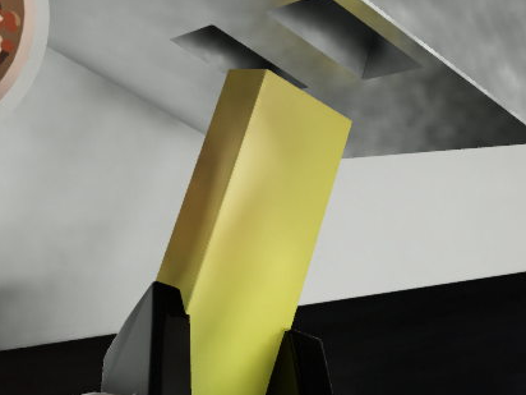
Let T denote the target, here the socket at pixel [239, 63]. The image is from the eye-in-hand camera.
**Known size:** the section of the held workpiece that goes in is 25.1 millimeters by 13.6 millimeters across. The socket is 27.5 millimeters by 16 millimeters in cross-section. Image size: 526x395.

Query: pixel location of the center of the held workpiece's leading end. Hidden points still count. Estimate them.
[291, 92]

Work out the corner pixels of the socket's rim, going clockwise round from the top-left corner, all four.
[166, 38], [213, 24], [311, 88], [261, 97]

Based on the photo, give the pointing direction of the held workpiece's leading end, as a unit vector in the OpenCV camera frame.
[0.32, -0.91, 0.26]

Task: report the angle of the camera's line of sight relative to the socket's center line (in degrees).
67 deg

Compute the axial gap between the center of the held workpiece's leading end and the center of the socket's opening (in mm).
5 mm

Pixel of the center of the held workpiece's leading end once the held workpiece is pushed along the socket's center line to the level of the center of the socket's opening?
[298, 72]

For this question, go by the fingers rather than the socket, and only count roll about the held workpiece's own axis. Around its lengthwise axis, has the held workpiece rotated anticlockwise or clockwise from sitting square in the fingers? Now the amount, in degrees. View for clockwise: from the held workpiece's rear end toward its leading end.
Clockwise, 17 deg

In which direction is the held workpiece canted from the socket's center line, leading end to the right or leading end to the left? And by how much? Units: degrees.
Right, 1 deg

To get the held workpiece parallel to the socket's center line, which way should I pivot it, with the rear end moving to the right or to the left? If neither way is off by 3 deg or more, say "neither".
neither

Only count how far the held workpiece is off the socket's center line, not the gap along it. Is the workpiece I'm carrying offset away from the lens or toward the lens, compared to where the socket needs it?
It's offset toward the lens.

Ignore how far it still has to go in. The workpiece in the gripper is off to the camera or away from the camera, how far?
To the camera, 5 mm.

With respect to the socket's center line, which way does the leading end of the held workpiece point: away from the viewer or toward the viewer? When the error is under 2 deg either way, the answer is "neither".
Toward

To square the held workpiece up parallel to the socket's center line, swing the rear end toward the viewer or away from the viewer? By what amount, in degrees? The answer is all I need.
Toward, 5 deg
